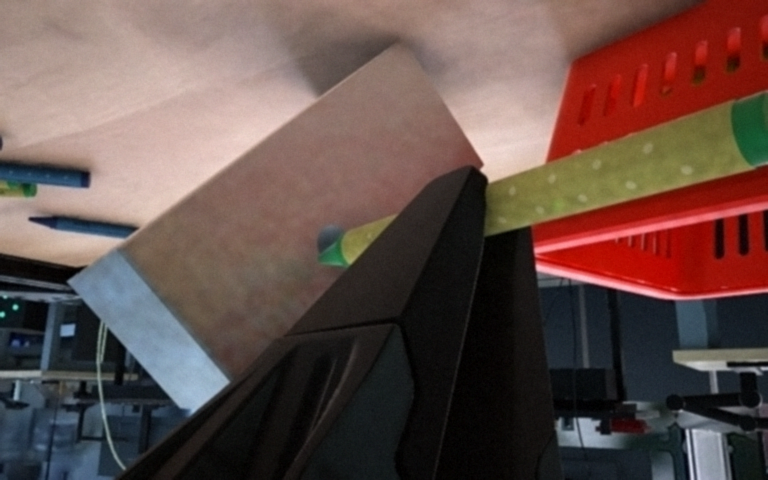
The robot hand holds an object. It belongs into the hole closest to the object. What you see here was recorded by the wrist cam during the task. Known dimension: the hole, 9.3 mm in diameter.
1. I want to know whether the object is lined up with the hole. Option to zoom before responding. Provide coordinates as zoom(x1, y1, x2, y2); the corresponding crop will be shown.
zoom(250, 200, 380, 330)
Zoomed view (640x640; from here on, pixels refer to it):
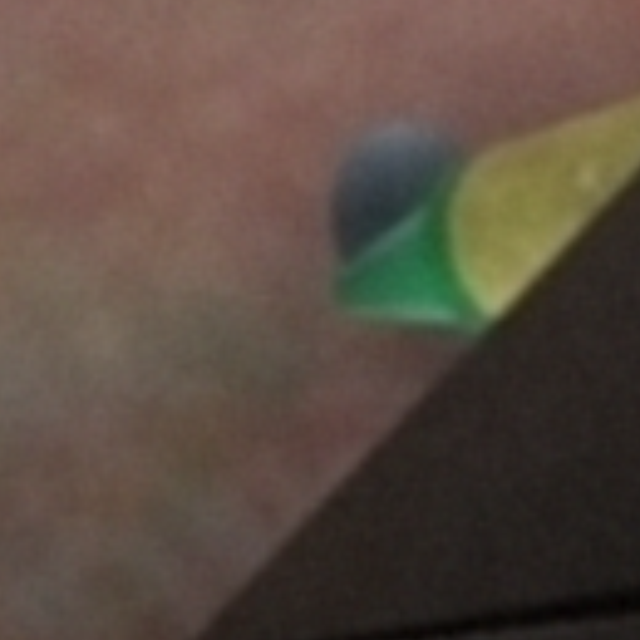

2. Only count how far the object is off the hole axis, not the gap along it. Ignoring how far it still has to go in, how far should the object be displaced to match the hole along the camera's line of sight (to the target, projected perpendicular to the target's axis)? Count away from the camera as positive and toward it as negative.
+7.0 mm

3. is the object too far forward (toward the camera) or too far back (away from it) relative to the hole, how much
too far forward, 7.0 mm

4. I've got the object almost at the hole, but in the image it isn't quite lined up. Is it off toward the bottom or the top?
bottom

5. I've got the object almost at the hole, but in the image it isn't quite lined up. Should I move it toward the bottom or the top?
top

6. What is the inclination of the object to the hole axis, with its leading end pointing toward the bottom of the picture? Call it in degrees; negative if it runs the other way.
-0.5

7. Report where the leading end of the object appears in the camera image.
(349, 291)

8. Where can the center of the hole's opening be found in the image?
(415, 221)

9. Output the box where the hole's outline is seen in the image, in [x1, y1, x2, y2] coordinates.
[330, 125, 498, 319]

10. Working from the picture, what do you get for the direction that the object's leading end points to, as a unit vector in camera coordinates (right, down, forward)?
[-0.61, 0.18, 0.77]

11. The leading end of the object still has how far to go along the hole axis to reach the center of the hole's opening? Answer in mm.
3.6 mm

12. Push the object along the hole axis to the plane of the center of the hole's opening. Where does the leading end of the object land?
(309, 304)

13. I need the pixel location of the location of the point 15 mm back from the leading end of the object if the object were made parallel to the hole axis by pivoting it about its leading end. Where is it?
(540, 232)

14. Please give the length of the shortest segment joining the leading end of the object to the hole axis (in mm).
7.3 mm
